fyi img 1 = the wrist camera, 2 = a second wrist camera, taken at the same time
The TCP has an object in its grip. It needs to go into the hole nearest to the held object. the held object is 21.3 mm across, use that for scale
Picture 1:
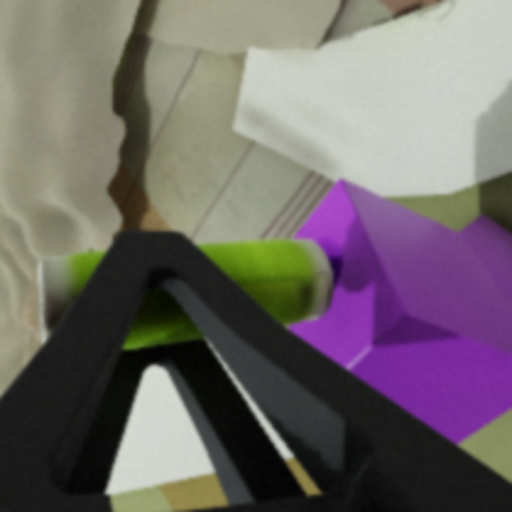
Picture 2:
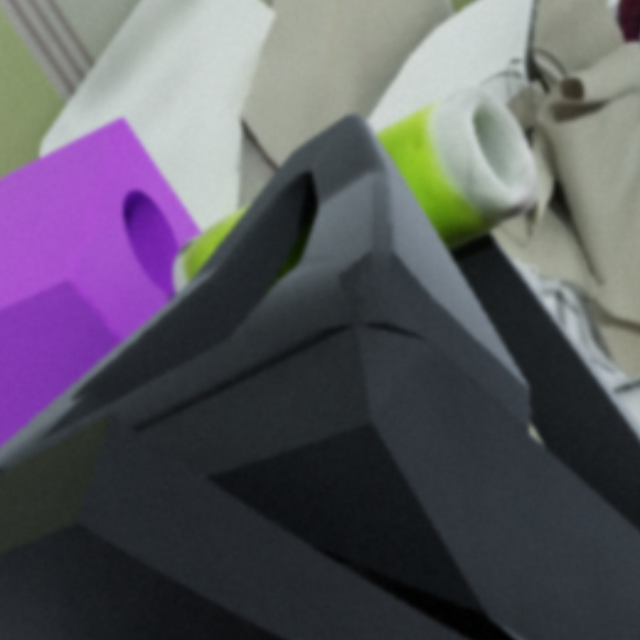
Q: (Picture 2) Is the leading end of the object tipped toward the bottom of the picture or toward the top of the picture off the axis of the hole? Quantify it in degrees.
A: 4° down
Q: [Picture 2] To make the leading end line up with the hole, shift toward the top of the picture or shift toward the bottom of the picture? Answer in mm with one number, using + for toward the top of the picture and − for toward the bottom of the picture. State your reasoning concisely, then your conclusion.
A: Leading end at (212,289), hole at (154,241)
Gap along the axis ≈ 10.6 mm
Pushed straight in, it lands at (165,309)
Its miss has a component of 66.9 px toward the bottom of the picture
Scale that way ≈ 5.12 px/mm
Offset = 66.9 / 5.12 = 13.1 mm
Answer: 13.1
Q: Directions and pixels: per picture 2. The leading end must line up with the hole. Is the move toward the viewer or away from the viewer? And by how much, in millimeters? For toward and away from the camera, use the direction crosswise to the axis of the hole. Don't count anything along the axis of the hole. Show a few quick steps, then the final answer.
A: Picture 2: leading end at (212,289), hole at (154,241)
Picture 1: leading end at (310,278), hole at (317,273)
Let g be the gap along the axis, d the offset away from picture 2's camera, and s the offset downward in picture 2
s ≈ 13.1 mm
In picture 2 it looks 6.4 mm out along the axis: 0.92 g + 0.4 d - 0.02 s = 6.4
In picture 1 it looks 1.8 mm across the axis (down is positive): -0.91 d - 0.41 s = 1.8
Solving: g = 10.7 mm, d = -7.9 mm
Answer: 7.9 mm away
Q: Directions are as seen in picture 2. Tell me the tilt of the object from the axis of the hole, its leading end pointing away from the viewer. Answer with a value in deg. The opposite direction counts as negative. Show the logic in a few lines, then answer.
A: If it were straight, the object would be seen about 69° from end-on
It's seen about 46° from end-on
Its rear end leans 69 - 46 = 23° toward the viewer, so its leading end points away from the viewer
Answer: 23
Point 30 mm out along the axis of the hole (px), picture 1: (227,238)
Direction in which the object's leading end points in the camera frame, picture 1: [0.93, -0.04, 0.37]
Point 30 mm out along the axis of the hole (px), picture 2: (287,183)
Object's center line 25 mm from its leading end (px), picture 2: (307,243)
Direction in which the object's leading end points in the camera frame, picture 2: [-0.73, 0.37, 0.58]
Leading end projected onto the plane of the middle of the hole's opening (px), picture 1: (344,291)
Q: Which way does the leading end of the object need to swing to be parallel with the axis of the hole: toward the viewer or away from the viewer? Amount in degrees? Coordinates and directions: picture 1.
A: 6° toward
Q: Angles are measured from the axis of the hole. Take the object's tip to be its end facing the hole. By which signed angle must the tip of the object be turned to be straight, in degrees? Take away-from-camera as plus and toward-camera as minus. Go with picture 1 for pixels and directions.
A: -6°
